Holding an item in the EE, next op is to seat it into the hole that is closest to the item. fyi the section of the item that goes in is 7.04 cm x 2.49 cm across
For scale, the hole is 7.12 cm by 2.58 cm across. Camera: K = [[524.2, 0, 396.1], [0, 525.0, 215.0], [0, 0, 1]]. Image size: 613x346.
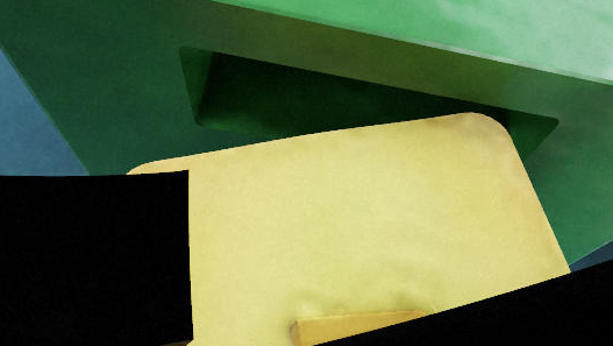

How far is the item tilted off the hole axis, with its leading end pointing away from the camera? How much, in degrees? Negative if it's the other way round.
4
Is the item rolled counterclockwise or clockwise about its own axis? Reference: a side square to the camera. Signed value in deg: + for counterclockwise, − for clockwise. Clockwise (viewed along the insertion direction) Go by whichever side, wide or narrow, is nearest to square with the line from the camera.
-7
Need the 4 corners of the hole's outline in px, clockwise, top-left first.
[176, 44], [563, 119], [508, 178], [195, 125]
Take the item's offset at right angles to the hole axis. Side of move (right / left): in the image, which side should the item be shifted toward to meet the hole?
Right
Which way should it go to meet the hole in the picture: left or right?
Right
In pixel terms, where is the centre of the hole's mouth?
[370, 122]
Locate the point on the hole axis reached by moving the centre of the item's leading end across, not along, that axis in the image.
[365, 169]
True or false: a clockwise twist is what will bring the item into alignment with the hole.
True
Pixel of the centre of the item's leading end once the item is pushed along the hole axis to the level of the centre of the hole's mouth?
[321, 121]
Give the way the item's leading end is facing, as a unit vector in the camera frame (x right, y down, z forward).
[-0.29, -0.87, 0.40]
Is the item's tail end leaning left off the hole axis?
no
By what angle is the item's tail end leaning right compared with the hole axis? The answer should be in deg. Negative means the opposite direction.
20
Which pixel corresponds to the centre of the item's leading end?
[314, 167]
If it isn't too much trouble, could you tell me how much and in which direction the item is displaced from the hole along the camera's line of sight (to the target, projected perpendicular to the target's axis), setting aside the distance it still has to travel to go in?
2.0 mm away from the camera
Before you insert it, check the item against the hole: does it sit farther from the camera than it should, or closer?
Farther
